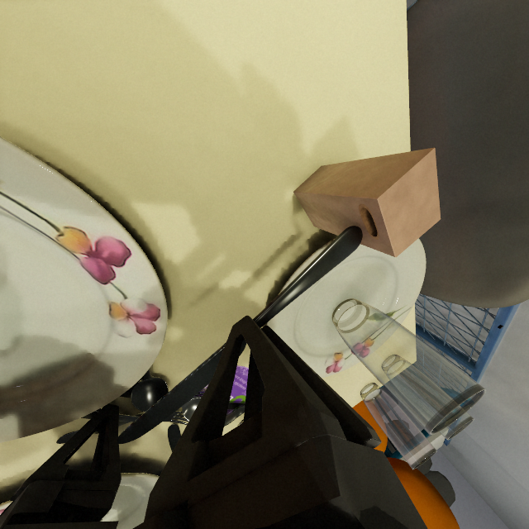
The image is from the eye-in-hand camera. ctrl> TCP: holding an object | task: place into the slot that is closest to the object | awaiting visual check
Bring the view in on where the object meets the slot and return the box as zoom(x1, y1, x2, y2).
zoom(270, 180, 380, 290)
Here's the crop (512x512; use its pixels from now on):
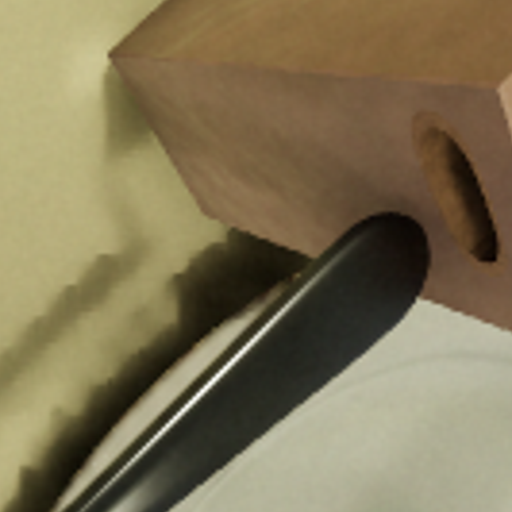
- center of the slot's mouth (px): (460, 198)
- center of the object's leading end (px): (424, 233)
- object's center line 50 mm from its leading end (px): (181, 453)
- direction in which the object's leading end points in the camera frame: [0.74, -0.67, 0.00]
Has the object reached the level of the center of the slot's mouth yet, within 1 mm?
yes
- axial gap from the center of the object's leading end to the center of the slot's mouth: 0.4 mm
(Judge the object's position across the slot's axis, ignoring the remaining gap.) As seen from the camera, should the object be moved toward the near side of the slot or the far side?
near
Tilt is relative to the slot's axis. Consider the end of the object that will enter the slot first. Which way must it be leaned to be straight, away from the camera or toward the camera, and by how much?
Toward the camera, 3°
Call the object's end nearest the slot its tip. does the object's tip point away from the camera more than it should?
yes
